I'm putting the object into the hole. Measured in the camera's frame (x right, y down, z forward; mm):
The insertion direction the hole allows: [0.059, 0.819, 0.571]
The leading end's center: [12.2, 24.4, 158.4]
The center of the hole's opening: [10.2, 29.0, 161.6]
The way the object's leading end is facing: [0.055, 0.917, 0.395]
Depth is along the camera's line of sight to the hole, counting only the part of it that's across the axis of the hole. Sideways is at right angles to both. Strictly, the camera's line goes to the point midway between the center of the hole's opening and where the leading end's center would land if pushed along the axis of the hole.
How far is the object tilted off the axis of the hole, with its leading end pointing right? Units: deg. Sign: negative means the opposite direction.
0

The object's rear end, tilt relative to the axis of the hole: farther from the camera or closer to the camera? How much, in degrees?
12 degrees farther

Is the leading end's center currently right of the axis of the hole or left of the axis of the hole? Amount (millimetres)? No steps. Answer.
2 mm right
